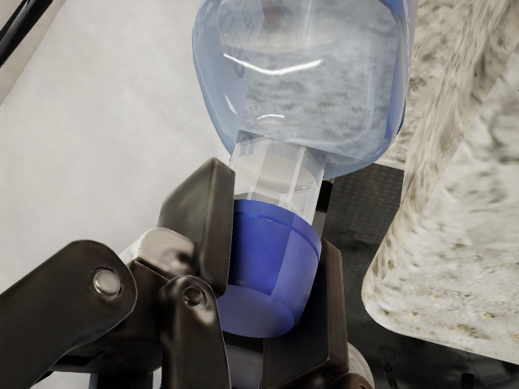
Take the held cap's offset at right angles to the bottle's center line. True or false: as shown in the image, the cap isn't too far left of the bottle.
True
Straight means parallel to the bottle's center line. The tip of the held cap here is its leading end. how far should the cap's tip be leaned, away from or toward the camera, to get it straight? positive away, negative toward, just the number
-2.8°
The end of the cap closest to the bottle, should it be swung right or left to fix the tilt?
It should be swung right.
